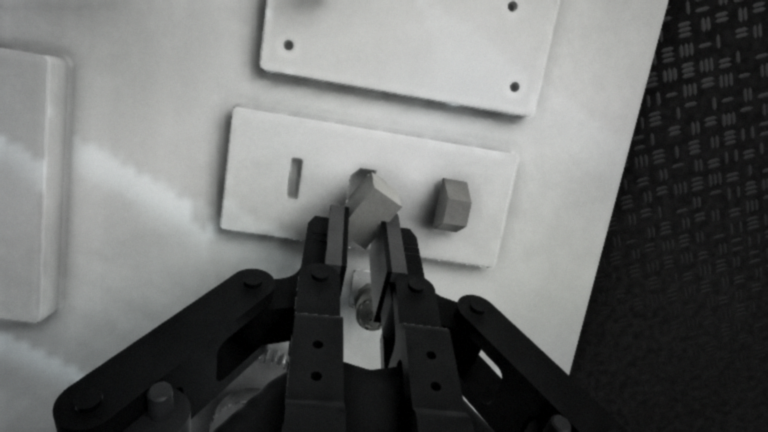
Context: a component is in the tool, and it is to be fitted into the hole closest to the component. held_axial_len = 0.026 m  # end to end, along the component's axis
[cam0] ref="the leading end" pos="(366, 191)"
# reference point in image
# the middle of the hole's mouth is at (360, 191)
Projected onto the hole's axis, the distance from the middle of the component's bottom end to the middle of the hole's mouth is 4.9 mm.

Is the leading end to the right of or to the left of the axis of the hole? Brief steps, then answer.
Leading end at (366, 191), hole at (360, 191)
Gap along the axis ≈ 4.9 mm
Pushed straight in, it lands at (365, 189)
Its miss has a component of 5.3 px right
Scale that way ≈ 2.45 px/mm
Offset = 5.3 / 2.45 = 2.2 mm
Answer: Right
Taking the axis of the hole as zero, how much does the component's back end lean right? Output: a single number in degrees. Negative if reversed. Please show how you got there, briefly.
Leading end at (366, 191)
20 mm back along its center line: (368, 212)
If it were straight, that would be at (368, 200)
The difference has a component of 0.8 px right
At about 2.77 px/mm, that's 0.8 / 2.77 = 0.3 mm
Its back end leans asin(0.3 / 20) = 1° that way, so its leading end points left
Answer: 1
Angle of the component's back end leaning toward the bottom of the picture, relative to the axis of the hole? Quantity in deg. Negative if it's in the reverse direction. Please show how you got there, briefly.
Leading end at (366, 191)
20 mm back along its center line: (368, 212)
If it were straight, that would be at (368, 200)
The difference has a component of 11.9 px toward the bottom of the picture
At about 2.72 px/mm, that's 11.9 / 2.72 = 4.4 mm
Its back end leans asin(4.4 / 20) = 13° that way, so its leading end points toward the top of the picture
Answer: 13
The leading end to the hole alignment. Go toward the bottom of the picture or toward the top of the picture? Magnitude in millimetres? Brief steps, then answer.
Leading end at (366, 191), hole at (360, 191)
Gap along the axis ≈ 4.9 mm
Pushed straight in, it lands at (365, 189)
Its miss has a component of 1.1 px toward the top of the picture
Scale that way ≈ 2.42 px/mm
Offset = 1.1 / 2.42 = 0.5 mm
Answer: Down, 0.5 mm
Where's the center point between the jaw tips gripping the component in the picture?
(359, 240)
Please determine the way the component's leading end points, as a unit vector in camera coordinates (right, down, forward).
[-0.08, -0.42, 0.90]
